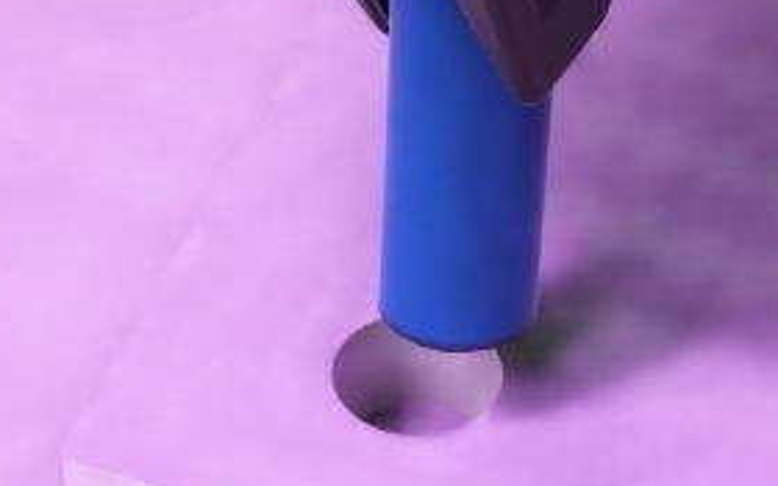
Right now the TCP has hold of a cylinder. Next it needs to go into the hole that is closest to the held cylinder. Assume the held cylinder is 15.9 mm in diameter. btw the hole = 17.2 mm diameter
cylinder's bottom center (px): [457, 310]
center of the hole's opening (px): [417, 372]
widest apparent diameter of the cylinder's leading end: 159 px
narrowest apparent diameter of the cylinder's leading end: 90 px
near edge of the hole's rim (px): [416, 434]
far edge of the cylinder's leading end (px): [456, 265]
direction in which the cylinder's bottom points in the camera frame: [-0.05, 0.79, 0.61]
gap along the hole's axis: 0.009 m
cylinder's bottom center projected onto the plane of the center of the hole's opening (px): [456, 374]
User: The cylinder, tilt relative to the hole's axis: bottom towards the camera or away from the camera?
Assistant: towards
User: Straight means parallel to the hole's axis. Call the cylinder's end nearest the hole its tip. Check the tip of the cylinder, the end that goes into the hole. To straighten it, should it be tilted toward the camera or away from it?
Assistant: Away from it
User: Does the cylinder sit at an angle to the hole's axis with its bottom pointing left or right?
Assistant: left
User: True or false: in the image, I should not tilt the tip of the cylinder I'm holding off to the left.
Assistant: True
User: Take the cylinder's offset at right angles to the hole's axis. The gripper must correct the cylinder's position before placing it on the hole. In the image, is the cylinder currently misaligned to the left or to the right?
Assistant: To the right
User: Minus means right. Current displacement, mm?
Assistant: -4 mm
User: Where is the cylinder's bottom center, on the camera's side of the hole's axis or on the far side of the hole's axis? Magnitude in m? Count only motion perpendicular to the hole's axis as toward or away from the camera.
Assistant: 0.000 m
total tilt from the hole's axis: 11 degrees
